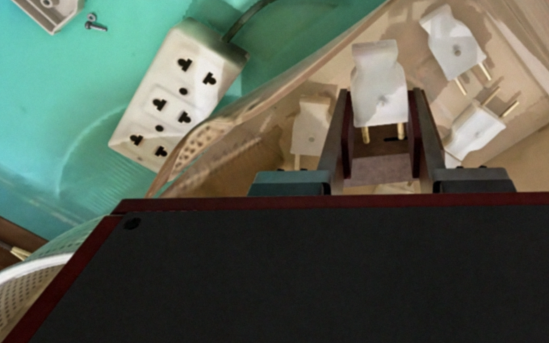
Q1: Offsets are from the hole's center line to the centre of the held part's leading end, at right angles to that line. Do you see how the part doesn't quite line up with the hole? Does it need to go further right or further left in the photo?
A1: It needs to go further right.
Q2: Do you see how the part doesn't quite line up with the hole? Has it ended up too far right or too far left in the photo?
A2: It's ended up too far left.
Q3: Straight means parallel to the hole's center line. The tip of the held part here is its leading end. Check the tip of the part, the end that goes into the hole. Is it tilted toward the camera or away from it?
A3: Away from it
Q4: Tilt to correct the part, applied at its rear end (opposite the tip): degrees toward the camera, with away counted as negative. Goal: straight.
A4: -14°
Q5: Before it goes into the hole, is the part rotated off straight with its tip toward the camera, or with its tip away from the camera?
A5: It's rotated with its tip away from the camera.
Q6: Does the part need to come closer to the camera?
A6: No.
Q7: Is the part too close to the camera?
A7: Yes.
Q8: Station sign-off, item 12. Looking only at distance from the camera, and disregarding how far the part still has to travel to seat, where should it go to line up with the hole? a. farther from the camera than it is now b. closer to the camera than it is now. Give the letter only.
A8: a
